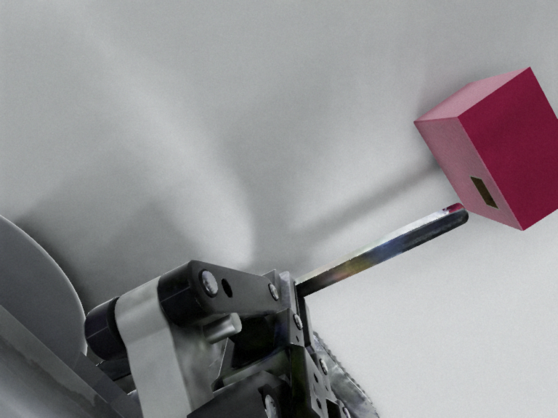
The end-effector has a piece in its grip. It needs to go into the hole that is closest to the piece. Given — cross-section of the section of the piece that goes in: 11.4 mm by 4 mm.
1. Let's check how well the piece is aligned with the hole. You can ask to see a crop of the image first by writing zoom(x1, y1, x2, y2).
zoom(370, 130, 520, 280)
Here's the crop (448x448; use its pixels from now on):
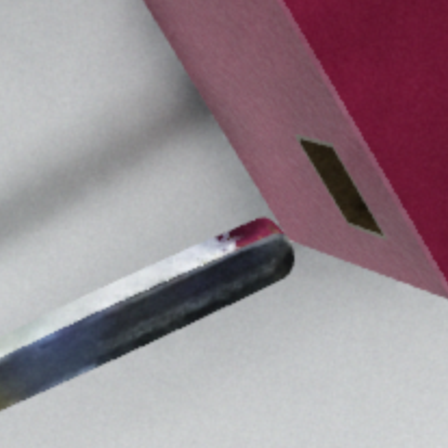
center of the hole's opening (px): (339, 186)
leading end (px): (286, 241)
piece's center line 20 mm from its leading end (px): (159, 299)
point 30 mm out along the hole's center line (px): (164, 302)
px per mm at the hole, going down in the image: 7.2
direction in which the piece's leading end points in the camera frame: [0.89, -0.44, -0.14]
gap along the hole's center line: 9.6 mm
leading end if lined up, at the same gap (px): (282, 223)
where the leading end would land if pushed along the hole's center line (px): (342, 205)
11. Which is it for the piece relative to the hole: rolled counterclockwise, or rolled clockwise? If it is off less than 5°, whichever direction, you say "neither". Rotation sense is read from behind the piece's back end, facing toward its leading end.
clockwise
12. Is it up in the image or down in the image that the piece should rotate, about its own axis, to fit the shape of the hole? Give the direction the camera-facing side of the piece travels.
up
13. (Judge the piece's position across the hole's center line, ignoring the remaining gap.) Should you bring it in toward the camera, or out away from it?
In toward the camera
